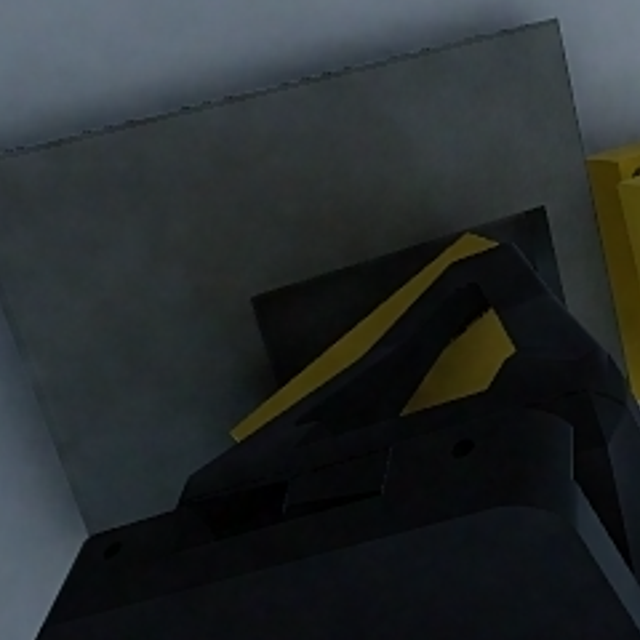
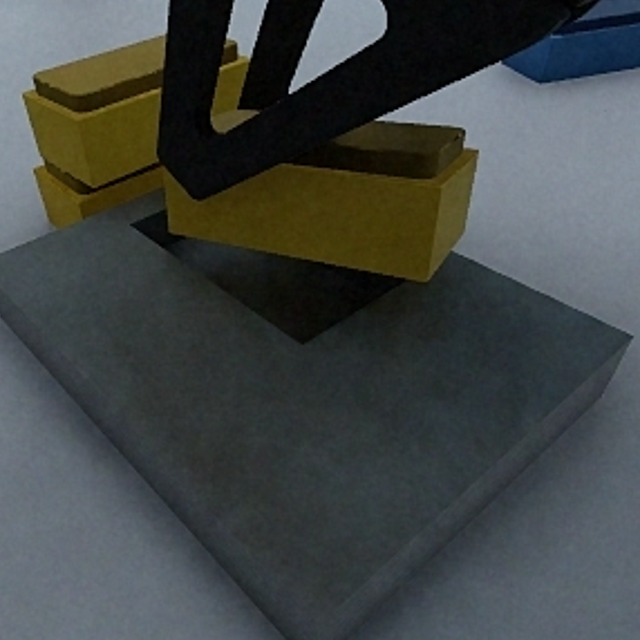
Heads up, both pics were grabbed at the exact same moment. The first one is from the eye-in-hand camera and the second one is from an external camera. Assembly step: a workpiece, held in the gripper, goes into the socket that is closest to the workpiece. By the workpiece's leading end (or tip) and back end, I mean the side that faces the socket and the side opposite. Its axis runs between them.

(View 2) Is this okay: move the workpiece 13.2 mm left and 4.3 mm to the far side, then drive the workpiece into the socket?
No. Tilt the workpiece's back end 11° to the near side, pivoting on its leading end. Roll it 21° clockwise, as seen from its back end. Then make that move, and slide it straight in.
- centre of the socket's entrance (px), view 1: [425, 328]
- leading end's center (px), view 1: [391, 381]
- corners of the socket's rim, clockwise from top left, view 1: [250, 297], [544, 204], [576, 354], [299, 458]
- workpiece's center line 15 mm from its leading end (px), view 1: [426, 405]
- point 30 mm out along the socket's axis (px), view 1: [478, 356]
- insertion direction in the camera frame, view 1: [-0.39, -0.17, 0.90]
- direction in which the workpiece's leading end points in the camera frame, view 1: [-0.53, -0.26, 0.81]
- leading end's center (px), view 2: [314, 233]
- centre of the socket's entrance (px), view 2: [260, 248]
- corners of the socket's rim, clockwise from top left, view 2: [129, 224], [232, 180], [414, 275], [302, 345]
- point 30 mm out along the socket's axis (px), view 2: [256, 130]
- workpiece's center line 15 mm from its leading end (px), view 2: [316, 169]
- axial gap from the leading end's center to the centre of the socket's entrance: 6.6 mm
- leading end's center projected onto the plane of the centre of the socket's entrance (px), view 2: [313, 256]
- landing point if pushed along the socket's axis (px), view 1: [382, 374]
